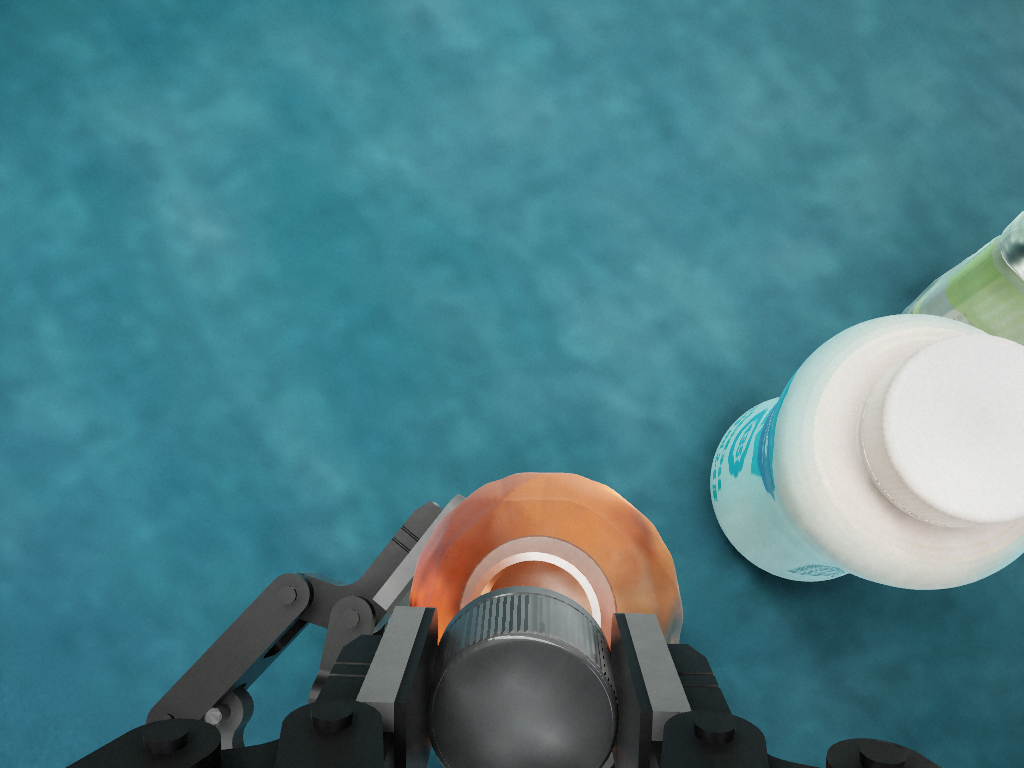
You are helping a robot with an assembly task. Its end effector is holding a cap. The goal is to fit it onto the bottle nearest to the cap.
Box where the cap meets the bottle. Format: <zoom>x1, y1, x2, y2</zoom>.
<zoom>370, 458, 680, 768</zoom>
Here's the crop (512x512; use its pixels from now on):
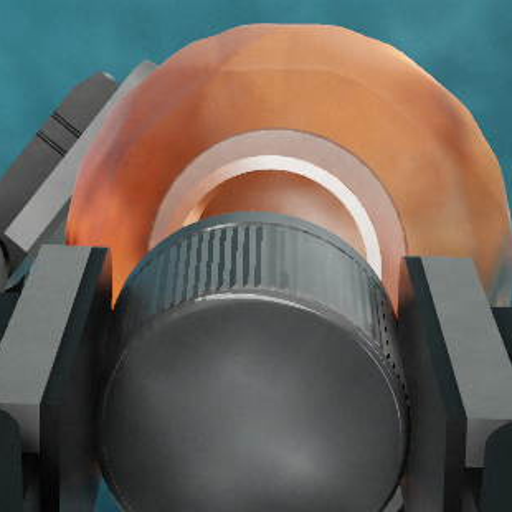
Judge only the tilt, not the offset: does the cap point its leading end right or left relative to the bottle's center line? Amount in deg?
2° left
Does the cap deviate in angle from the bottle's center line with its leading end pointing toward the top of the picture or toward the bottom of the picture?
up
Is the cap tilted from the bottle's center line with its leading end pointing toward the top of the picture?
yes
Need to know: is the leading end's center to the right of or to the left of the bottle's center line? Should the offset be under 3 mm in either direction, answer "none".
none
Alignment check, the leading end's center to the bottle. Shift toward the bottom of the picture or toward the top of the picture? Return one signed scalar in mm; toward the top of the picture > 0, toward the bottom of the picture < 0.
7
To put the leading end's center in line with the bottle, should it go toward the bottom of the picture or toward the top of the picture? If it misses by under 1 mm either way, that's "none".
up
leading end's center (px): [253, 346]
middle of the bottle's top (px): [270, 268]
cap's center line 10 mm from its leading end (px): [252, 397]
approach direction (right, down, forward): [0.07, 0.18, 0.98]
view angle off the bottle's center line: 4°
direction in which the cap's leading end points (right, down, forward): [0.02, -0.21, 0.98]
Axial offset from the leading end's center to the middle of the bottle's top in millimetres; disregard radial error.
Hard to tell from nearly end-on: roughly 1 to 20 mm. A look from the side would settle it.
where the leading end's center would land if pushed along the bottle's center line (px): [261, 331]
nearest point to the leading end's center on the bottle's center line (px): [263, 276]
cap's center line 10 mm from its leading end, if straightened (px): [247, 357]
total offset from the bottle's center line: 7 mm
